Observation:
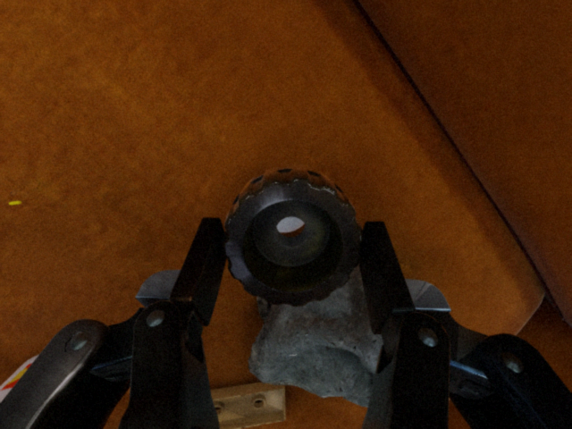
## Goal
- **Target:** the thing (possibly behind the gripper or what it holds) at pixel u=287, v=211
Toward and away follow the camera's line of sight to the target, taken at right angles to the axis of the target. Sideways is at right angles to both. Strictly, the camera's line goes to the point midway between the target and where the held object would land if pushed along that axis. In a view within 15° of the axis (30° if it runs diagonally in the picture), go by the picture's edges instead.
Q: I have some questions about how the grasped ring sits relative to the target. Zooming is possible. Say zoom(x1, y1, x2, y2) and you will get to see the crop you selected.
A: zoom(200, 90, 400, 290)
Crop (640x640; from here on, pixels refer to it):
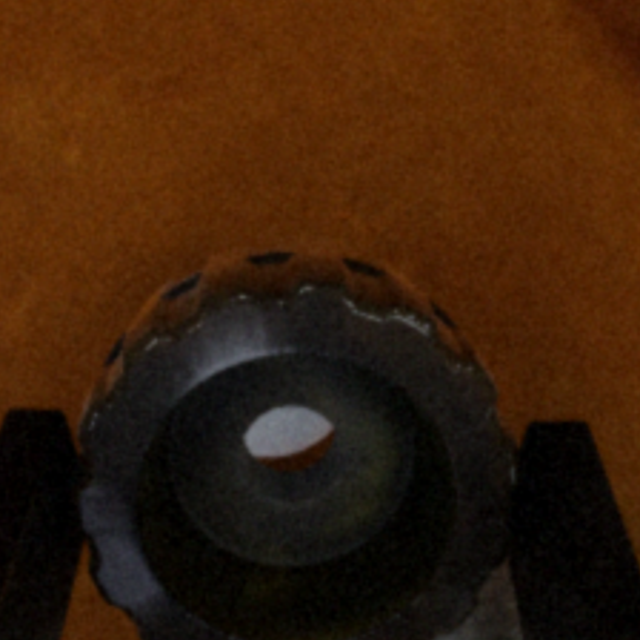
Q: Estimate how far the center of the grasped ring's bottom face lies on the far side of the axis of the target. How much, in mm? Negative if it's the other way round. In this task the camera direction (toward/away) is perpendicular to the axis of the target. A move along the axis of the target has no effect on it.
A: 3.9
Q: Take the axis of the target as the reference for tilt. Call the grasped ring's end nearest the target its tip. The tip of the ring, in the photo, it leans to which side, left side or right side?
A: right
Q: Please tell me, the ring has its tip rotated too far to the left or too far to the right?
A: Too far to the right.
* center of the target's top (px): (278, 389)
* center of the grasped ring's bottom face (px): (288, 426)
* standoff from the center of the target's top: 8.7 mm
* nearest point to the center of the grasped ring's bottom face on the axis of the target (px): (285, 404)
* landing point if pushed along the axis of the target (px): (281, 410)
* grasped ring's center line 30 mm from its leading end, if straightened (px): (321, 503)
